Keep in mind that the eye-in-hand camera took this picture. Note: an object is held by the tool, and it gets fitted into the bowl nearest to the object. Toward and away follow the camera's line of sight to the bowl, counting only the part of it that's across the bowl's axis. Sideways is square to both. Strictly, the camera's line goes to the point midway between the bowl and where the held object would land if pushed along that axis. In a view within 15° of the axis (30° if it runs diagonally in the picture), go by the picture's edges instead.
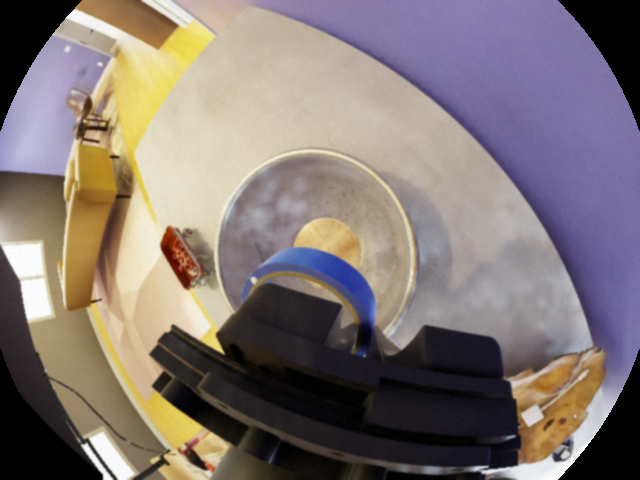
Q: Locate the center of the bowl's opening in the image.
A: [299, 262]

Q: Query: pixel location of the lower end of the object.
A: [312, 306]

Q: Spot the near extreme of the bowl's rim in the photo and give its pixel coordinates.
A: [397, 203]

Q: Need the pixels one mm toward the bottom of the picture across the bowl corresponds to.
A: 1.2

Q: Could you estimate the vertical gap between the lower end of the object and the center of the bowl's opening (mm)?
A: 23.6 mm

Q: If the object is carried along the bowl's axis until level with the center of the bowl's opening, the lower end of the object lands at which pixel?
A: [322, 298]

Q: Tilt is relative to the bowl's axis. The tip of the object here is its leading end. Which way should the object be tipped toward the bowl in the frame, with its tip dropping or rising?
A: dropping

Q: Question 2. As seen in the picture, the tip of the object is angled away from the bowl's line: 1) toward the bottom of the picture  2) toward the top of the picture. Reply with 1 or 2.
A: 2

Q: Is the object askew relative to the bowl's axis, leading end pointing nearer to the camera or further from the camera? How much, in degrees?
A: nearer, 9°

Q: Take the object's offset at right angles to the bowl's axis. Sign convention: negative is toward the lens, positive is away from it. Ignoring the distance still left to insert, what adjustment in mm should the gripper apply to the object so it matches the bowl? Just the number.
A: 3.2

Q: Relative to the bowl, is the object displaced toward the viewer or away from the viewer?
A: Toward the viewer
